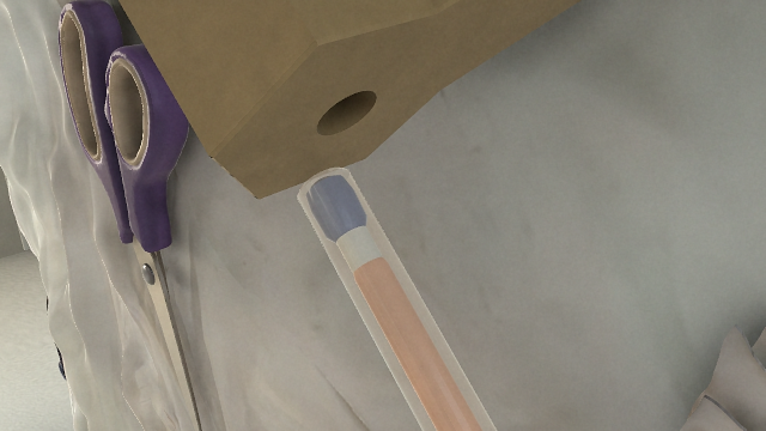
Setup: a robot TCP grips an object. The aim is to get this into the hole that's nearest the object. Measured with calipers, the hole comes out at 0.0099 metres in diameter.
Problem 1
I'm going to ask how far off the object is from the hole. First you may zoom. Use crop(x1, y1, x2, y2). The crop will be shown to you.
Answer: crop(120, 40, 510, 430)
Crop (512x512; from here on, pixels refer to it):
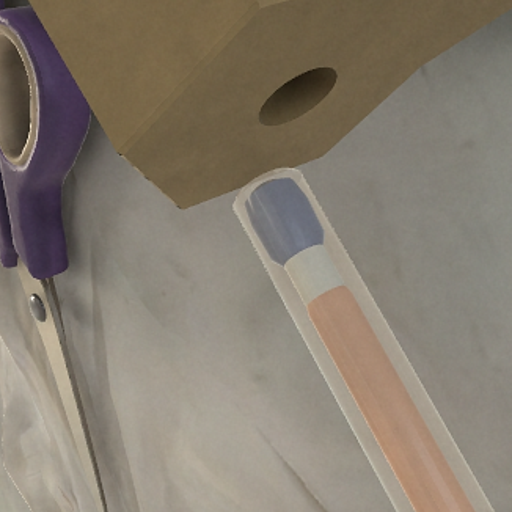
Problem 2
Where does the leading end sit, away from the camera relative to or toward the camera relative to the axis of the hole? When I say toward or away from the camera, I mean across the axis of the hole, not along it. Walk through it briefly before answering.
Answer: Leading end at (264, 185), hole at (298, 97)
Gap along the axis ≈ 8.2 mm
Pushed straight in, it lands at (224, 121)
Its miss has a component of 19.1 px toward the camera
Scale that way ≈ 3.84 px/mm
Offset = 19.1 / 3.84 = 5.0 mm
So: toward
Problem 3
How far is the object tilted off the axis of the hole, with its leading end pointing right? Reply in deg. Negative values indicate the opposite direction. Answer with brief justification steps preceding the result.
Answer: Leading end at (264, 185)
30 mm back along its center line: (413, 453)
If it were straight, that would be at (427, 445)
The difference has a component of 15.6 px left
At about 10.82 px/mm, that's 15.6 / 10.82 = 1.4 mm
Its tail end leans asin(1.4 / 30) = 3° that way, so its leading end points right
So: 3
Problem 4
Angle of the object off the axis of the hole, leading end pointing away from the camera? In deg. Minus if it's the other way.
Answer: 1
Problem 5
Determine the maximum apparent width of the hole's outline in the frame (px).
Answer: 92 px
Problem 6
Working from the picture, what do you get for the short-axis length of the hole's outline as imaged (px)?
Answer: 36 px
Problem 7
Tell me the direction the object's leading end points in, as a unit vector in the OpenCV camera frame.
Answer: [-0.48, -0.84, 0.26]
